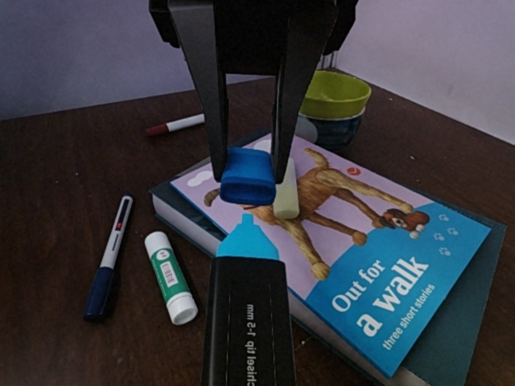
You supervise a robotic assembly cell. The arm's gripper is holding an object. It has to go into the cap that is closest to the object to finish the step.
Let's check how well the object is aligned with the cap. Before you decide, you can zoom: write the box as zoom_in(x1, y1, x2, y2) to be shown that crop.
zoom_in(180, 110, 340, 270)
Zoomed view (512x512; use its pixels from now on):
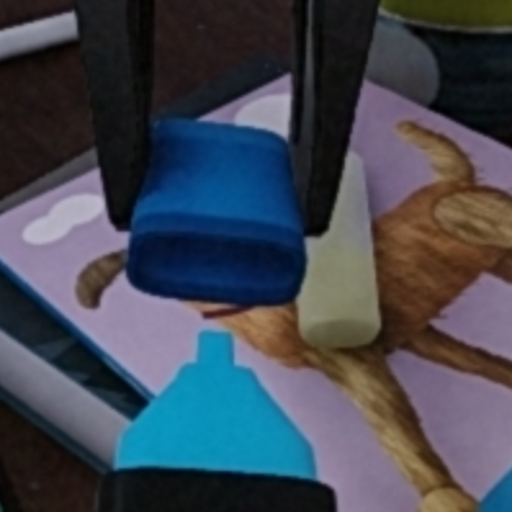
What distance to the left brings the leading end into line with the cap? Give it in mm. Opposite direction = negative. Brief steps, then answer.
Leading end at (215, 331), cap at (216, 270)
Gap along the axis ≈ 17.6 mm
Pushed straight in, it lands at (215, 247)
Its miss has a component of 0.8 px to the left
Scale that way ≈ 6.76 px/mm
Offset = 0.8 / 6.76 = 0.1 mm
So: -0.1
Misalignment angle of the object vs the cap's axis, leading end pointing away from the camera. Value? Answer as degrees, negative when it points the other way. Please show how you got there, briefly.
Leading end at (215, 331)
20 mm back along its center line: (215, 461)
If it were straight, that would be at (214, 451)
The difference has a component of 10.6 px further from the camera
At about 5.39 px/mm, that's 10.6 / 5.39 = 2.0 mm
Its back end leans asin(2.0 / 20) = 6° that way, so its leading end points nearer to the camera
So: -6
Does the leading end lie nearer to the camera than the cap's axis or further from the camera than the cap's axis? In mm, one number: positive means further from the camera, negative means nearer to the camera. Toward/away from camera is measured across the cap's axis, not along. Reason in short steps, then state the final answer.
Leading end at (215, 331), cap at (216, 270)
Gap along the axis ≈ 17.6 mm
Pushed straight in, it lands at (215, 247)
Its miss has a component of 22.9 px nearer to the camera
Scale that way ≈ 5.18 px/mm
Offset = 22.9 / 5.18 = 4.4 mm
So: -4.4
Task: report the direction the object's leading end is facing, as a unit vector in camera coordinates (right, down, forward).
[-0.03, -0.72, 0.69]
